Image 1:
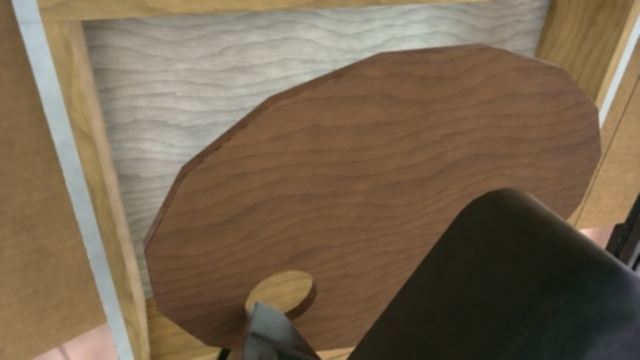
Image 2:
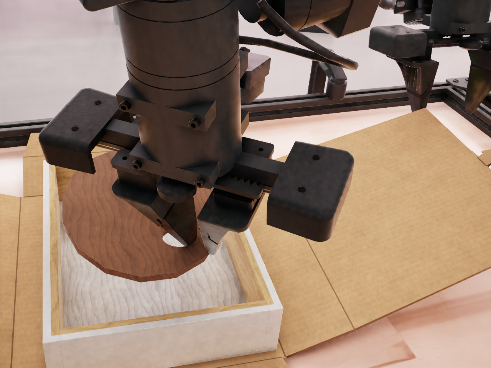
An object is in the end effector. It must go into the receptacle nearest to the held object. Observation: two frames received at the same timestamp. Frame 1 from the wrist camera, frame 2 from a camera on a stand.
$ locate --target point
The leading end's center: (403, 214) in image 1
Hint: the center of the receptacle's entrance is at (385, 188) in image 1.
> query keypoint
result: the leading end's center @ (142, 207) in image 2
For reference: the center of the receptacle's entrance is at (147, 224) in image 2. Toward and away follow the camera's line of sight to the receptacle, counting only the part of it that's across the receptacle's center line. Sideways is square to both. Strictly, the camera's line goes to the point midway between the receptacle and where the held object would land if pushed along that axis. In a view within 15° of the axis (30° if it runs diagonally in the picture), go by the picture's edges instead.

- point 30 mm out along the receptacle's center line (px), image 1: (427, 238)
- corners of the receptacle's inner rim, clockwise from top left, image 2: (54, 165), (207, 154), (265, 300), (58, 329)
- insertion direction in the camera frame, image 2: [-0.08, 0.82, 0.56]
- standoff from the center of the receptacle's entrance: 20.8 mm
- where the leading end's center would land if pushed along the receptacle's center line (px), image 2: (142, 228)
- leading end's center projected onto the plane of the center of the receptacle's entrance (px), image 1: (375, 182)

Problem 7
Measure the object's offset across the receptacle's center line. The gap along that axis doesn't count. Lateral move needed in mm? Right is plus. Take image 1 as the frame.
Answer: 1.2 mm

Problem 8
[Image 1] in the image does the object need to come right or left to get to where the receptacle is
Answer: right

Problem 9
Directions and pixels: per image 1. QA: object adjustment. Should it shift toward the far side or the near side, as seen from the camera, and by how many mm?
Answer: Far side, 6.1 mm

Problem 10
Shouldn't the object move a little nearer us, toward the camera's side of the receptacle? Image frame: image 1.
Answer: No

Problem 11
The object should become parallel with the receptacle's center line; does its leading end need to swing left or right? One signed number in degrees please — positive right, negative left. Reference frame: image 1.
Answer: 1

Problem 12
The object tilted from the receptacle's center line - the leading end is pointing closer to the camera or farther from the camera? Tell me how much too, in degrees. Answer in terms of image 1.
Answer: 1° closer

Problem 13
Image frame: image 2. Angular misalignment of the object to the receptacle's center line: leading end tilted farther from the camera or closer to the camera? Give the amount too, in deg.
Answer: 1° closer
